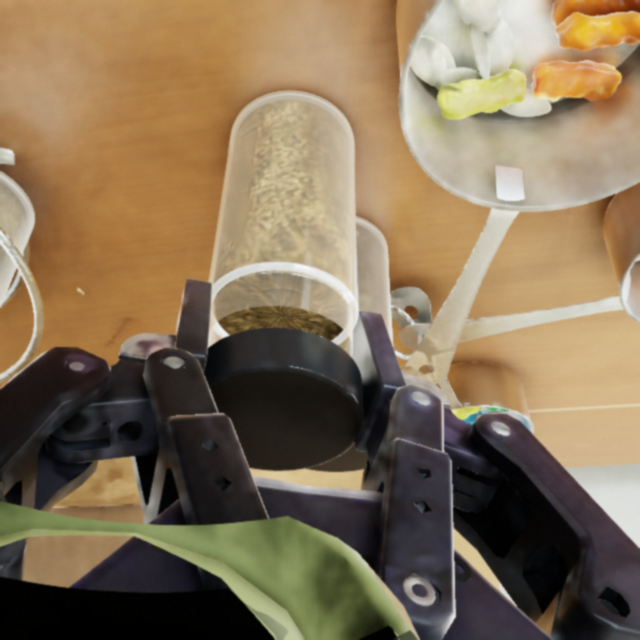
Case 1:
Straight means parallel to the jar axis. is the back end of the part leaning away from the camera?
no
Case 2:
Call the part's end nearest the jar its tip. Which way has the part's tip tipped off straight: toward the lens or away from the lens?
Away from the lens, by 8°.
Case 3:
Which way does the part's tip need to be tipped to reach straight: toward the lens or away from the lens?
Toward the lens, by 8°.
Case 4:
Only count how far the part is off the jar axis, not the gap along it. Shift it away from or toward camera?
Toward
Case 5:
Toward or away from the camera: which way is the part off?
Away from the camera
